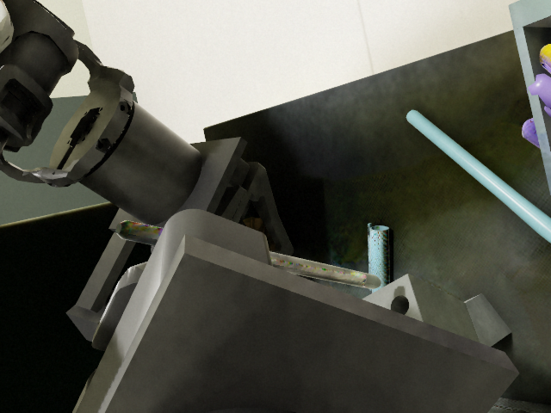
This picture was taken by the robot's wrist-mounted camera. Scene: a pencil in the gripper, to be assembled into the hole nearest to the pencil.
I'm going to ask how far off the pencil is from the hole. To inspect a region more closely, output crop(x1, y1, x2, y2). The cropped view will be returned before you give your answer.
crop(320, 240, 420, 340)
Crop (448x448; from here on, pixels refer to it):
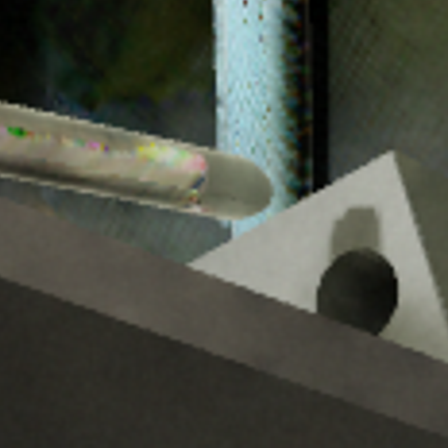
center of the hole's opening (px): (356, 296)
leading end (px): (254, 192)
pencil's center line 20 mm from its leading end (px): (133, 166)
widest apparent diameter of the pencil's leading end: 54 px
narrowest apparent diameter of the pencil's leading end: 44 px
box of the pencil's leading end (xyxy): [232, 165, 276, 219]
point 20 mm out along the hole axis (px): (243, 245)
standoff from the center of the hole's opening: 18.9 mm
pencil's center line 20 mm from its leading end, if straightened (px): (132, 134)
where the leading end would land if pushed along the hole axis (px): (359, 242)
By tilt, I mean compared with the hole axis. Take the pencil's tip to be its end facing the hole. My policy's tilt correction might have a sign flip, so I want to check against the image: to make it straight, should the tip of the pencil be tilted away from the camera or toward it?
The tip should be tilted toward the camera.
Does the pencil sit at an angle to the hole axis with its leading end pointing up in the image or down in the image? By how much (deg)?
8.1 degrees up
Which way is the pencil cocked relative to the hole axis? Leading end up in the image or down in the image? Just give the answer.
up
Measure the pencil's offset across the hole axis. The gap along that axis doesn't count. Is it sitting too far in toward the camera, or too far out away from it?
Too far out away from it
